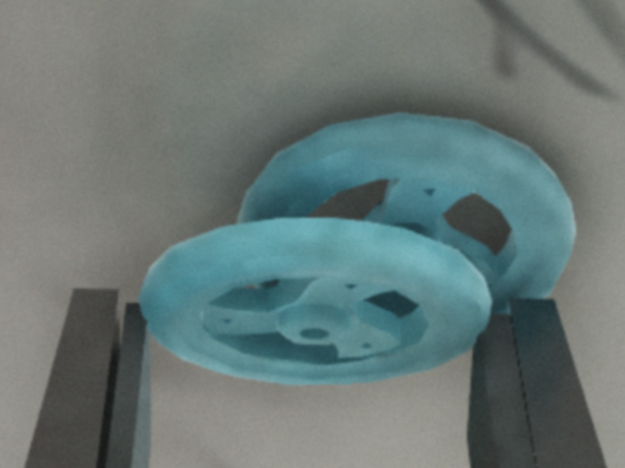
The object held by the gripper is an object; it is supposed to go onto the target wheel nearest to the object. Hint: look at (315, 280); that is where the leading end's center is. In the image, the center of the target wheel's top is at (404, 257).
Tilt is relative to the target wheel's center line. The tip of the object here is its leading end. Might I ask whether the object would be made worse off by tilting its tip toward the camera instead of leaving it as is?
Yes

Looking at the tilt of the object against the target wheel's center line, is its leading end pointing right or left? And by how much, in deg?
0°

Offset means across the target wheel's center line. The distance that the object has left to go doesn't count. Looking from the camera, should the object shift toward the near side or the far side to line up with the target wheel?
Far side
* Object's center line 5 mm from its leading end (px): (314, 333)
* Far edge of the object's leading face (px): (318, 343)
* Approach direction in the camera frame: [0.04, -0.70, 0.71]
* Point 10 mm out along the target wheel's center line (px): (407, 348)
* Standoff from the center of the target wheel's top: 4.5 mm
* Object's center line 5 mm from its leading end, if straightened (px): (314, 326)
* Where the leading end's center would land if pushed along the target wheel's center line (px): (315, 240)
